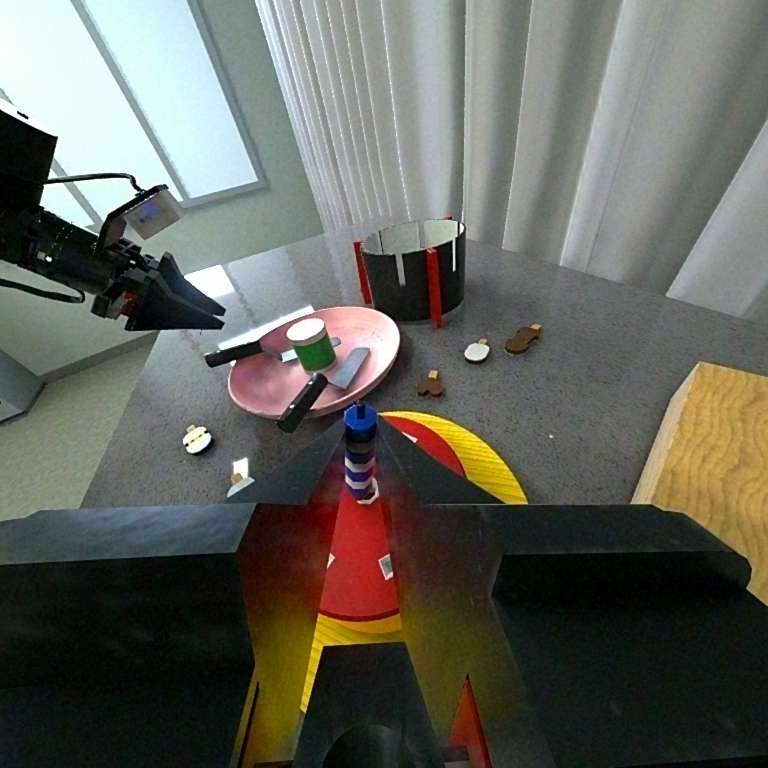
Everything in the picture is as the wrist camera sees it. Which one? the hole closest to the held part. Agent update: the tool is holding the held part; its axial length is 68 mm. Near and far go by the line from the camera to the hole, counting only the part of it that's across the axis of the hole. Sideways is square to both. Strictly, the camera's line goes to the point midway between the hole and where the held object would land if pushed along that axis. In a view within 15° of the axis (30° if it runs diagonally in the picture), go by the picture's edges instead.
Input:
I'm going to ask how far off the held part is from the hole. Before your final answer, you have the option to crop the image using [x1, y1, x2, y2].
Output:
[310, 450, 410, 550]
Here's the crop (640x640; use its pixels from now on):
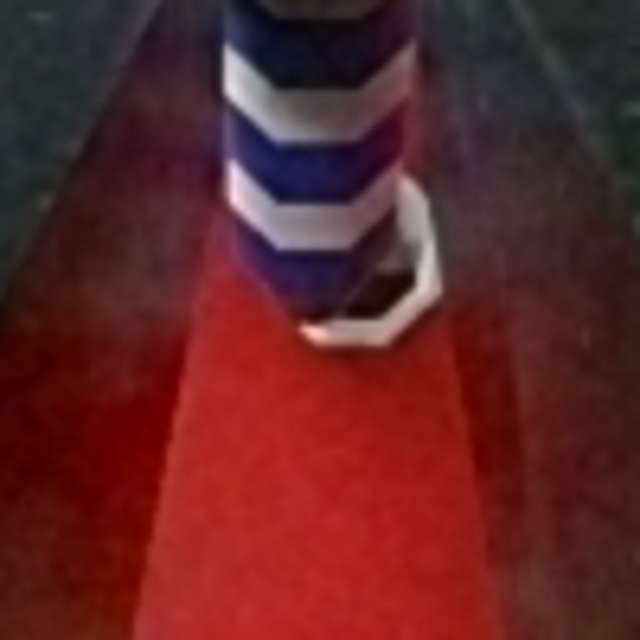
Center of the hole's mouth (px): (362, 256)
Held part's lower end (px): (312, 292)
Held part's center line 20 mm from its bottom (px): (315, 161)
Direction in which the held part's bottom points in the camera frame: [-0.07, 0.74, 0.67]
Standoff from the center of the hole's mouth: 1.7 mm
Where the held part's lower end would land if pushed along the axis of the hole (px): (317, 301)
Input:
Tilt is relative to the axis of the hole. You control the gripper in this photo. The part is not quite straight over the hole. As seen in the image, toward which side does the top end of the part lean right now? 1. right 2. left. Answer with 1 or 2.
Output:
1
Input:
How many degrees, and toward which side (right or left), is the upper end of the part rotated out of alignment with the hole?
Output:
13° to the right
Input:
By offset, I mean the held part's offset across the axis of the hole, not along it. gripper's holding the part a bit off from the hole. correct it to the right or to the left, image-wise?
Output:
to the right
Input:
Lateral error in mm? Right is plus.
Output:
-4.7 mm
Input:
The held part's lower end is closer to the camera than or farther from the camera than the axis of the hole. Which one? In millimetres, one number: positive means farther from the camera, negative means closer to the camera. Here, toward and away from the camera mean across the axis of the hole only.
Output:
-1.4
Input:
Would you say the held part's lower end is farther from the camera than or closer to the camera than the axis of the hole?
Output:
Closer
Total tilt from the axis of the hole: 14°
